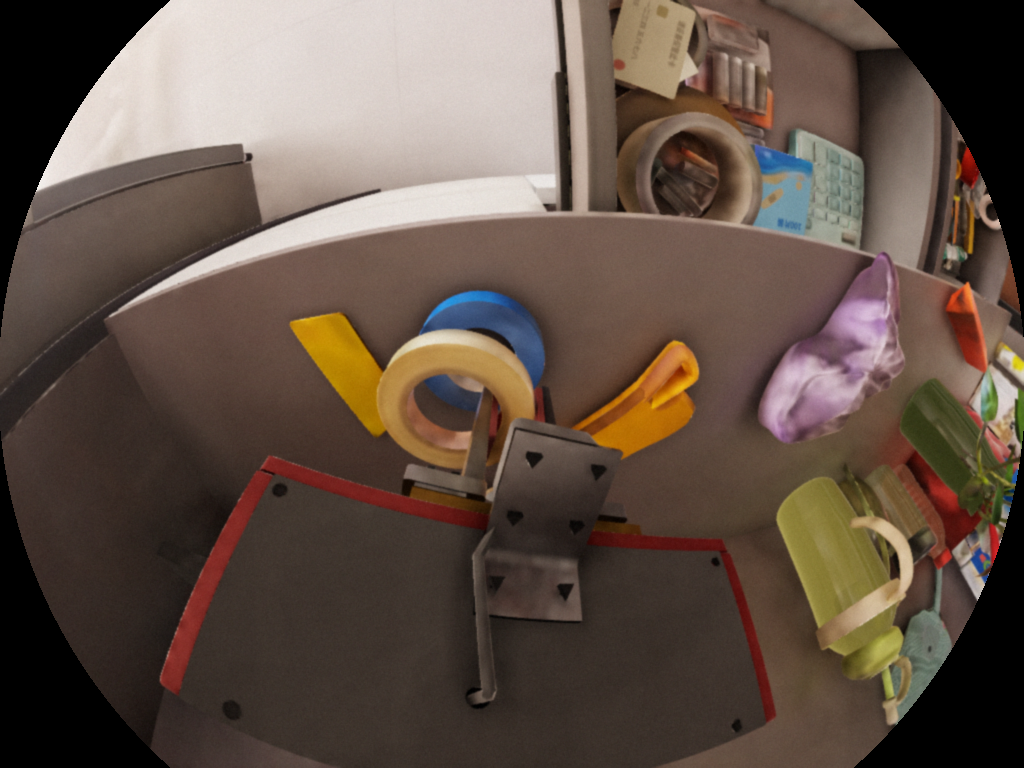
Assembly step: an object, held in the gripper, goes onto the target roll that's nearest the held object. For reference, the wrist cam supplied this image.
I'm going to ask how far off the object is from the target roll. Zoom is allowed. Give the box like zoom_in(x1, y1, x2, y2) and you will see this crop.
zoom_in(350, 220, 620, 490)
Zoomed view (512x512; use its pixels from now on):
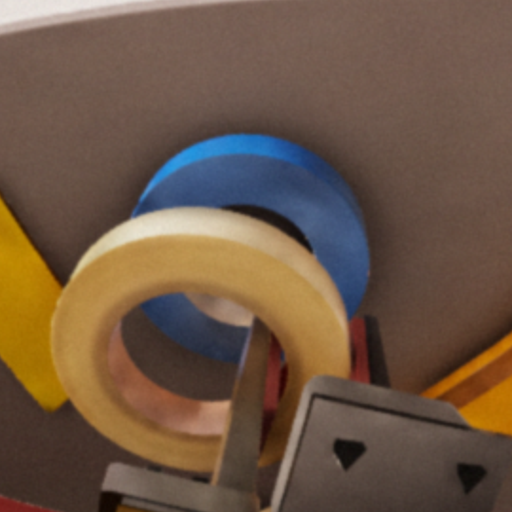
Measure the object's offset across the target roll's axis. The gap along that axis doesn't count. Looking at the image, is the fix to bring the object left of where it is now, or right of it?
The fix is to bring it right.
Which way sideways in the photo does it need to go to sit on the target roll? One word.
right
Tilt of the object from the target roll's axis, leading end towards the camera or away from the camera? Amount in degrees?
away, 0.6 degrees
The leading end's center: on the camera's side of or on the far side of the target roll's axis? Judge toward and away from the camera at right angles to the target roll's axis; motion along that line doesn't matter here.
far side
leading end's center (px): [204, 337]
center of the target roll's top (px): [245, 269]
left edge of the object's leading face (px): [65, 308]
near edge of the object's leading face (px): [228, 209]
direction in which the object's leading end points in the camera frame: [0.02, -0.57, 0.82]
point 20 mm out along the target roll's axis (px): [238, 309]
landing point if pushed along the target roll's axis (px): [218, 273]
